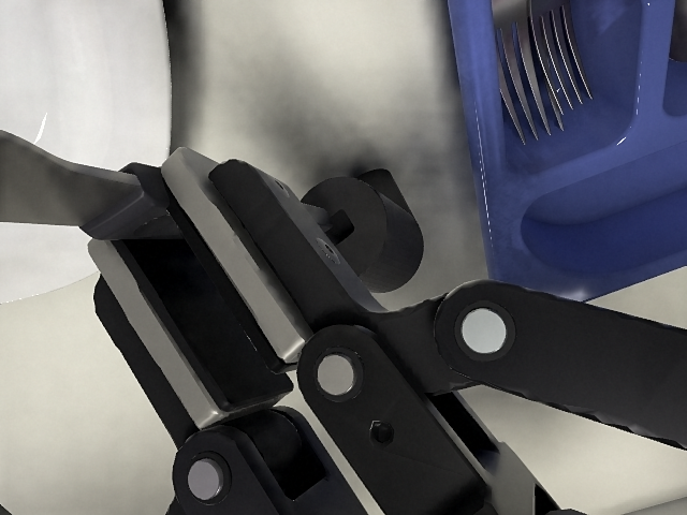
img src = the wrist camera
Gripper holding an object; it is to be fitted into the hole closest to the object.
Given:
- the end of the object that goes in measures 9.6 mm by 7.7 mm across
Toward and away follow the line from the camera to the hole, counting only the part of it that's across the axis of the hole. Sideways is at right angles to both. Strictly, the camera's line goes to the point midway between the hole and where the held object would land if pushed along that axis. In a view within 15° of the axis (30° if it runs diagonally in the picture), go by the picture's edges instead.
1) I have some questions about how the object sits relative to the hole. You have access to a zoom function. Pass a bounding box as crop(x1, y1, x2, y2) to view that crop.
crop(280, 180, 390, 290)
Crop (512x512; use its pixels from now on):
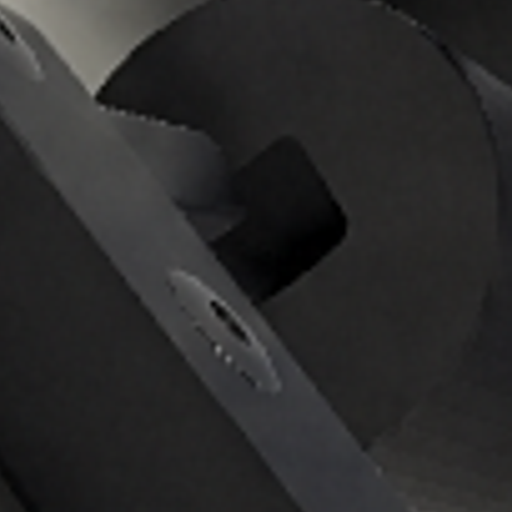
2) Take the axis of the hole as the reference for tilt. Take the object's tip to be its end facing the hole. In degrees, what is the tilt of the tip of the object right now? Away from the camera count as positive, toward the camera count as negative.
+15°
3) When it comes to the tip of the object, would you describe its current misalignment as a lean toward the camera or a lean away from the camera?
Away
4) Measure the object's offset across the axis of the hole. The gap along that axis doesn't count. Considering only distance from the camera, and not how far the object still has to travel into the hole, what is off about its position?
It is too far from the camera
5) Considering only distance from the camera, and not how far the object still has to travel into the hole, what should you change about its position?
Move it closer to the camera
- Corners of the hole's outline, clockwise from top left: (171, 222), (291, 128), (357, 234), (233, 327)
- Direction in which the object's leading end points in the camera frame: [0.22, -0.03, 0.98]
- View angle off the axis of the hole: 27 degrees
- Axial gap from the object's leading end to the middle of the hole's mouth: 10.4 mm
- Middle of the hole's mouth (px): (262, 228)
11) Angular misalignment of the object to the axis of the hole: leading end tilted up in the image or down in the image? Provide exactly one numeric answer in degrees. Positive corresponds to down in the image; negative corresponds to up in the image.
-4
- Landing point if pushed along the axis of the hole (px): (243, 227)
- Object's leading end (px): (183, 201)
